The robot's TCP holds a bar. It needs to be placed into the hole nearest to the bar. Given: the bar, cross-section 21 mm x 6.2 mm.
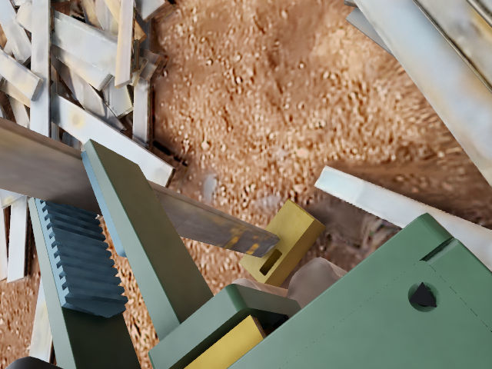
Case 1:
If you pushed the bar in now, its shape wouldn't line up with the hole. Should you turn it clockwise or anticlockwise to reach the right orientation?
Turn it anticlockwise.

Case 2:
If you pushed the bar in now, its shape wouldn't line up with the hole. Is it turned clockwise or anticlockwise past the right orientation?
It's turned clockwise past it.

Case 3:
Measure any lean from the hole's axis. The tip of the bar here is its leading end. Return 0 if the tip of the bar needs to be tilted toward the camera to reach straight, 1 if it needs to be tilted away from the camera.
0

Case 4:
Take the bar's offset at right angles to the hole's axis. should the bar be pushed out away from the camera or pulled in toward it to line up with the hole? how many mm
pulled in toward the camera, 5 mm

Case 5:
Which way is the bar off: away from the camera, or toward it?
away

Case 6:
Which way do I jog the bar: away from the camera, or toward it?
toward

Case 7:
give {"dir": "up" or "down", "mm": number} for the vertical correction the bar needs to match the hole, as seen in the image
{"dir": "down", "mm": 10}

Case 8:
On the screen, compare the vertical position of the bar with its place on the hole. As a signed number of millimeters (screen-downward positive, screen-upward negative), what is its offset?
-10 mm

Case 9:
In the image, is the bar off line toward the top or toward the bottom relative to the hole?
Toward the top
